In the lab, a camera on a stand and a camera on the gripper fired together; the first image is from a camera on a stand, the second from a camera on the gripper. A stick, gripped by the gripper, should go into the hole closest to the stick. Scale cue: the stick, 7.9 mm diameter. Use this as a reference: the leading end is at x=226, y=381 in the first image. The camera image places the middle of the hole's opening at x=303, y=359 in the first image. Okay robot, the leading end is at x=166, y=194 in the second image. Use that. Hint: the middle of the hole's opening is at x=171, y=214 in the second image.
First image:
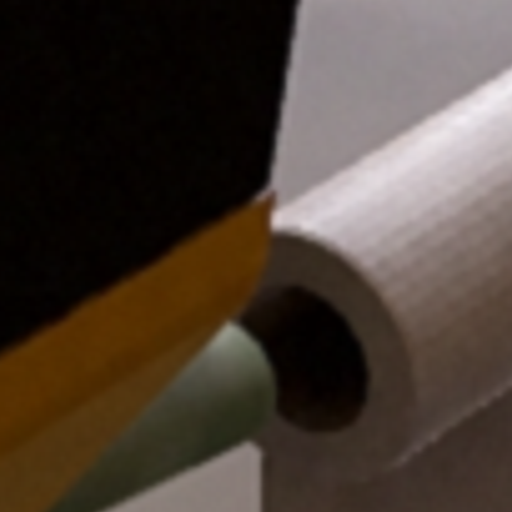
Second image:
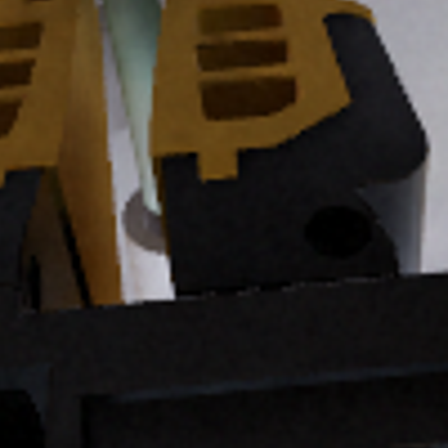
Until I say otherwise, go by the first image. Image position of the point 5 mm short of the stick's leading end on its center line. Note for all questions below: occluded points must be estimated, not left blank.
x=175, y=405

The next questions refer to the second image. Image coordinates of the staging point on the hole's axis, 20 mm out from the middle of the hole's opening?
x=160, y=138

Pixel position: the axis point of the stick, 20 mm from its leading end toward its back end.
x=153, y=126

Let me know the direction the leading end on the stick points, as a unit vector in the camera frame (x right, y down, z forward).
[0.10, 0.60, 0.79]

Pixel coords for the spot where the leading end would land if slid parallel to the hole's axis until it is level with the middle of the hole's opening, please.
x=170, y=222

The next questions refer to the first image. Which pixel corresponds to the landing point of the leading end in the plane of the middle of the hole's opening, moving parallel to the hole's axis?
x=303, y=332

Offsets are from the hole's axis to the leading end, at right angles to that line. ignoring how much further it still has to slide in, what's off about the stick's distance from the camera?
it's too close

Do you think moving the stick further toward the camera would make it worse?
Yes

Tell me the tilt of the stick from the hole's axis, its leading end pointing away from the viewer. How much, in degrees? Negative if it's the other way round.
4

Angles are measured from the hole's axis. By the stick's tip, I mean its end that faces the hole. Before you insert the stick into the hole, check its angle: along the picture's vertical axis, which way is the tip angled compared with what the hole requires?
Down

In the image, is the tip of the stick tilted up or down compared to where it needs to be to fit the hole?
down

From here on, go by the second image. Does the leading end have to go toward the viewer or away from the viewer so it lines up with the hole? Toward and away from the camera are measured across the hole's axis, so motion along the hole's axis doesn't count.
Away

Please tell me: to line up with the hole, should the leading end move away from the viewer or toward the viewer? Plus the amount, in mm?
1.9 mm away
